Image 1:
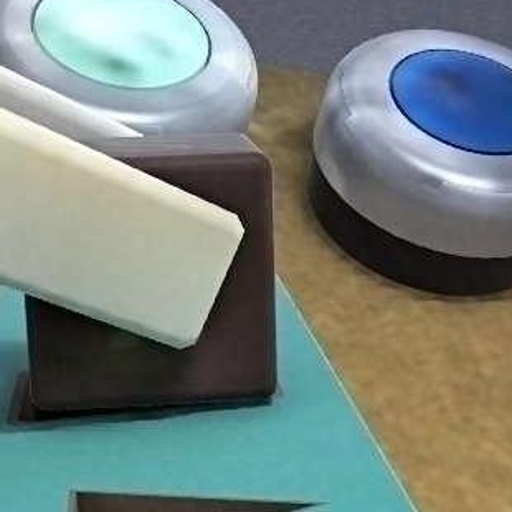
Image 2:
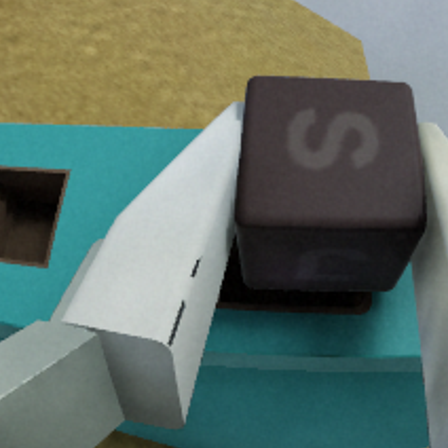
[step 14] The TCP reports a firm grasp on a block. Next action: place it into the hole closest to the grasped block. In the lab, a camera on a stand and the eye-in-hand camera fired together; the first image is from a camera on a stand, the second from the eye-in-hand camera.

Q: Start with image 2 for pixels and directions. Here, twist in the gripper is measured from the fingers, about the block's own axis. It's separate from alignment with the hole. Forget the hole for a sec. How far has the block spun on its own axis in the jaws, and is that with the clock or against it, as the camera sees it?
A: 5 degrees against the clock
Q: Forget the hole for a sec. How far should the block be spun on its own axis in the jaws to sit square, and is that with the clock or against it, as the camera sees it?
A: 5 degrees with the clock
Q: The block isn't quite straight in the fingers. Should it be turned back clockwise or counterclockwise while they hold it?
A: It should be turned back clockwise, 5 degrees.
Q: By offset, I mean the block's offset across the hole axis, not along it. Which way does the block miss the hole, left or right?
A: right
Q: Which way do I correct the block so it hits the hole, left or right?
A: left
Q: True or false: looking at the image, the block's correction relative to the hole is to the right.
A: False
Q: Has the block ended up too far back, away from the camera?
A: Yes
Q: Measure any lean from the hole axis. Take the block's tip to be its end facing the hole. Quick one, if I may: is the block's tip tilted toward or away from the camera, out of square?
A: Toward
